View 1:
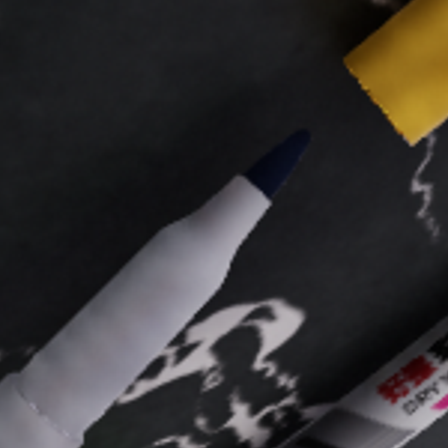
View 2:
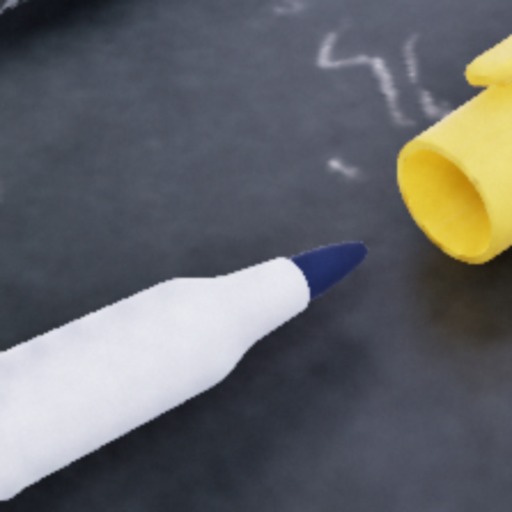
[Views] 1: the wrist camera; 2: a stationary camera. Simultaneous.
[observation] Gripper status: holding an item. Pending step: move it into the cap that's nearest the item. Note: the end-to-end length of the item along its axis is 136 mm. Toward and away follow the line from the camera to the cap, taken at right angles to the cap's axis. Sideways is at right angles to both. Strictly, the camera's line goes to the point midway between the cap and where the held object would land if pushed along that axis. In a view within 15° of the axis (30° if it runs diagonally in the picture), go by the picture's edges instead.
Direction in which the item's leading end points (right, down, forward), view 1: [0.68, -0.72, 0.11]
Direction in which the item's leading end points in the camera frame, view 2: [0.77, -0.32, 0.56]
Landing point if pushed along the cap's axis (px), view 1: (363, 86)
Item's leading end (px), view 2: (365, 247)
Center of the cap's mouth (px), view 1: (376, 103)
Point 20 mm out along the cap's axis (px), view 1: (214, 230)

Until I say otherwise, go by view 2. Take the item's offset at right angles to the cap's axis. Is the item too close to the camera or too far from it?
Too far

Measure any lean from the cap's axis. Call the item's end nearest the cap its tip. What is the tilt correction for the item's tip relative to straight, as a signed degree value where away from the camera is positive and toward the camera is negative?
-9°

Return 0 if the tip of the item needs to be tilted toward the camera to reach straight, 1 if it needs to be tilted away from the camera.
0
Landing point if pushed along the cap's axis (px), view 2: (428, 204)
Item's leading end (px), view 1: (308, 130)
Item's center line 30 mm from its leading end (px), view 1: (96, 357)
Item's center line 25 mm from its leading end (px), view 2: (95, 378)
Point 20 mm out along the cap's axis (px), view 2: (246, 340)
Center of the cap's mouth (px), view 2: (445, 203)

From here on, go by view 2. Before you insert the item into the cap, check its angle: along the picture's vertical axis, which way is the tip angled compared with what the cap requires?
Down

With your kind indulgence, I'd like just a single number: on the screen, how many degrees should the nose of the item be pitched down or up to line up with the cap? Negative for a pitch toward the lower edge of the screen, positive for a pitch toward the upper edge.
+7°
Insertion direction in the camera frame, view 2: [0.76, -0.47, 0.44]
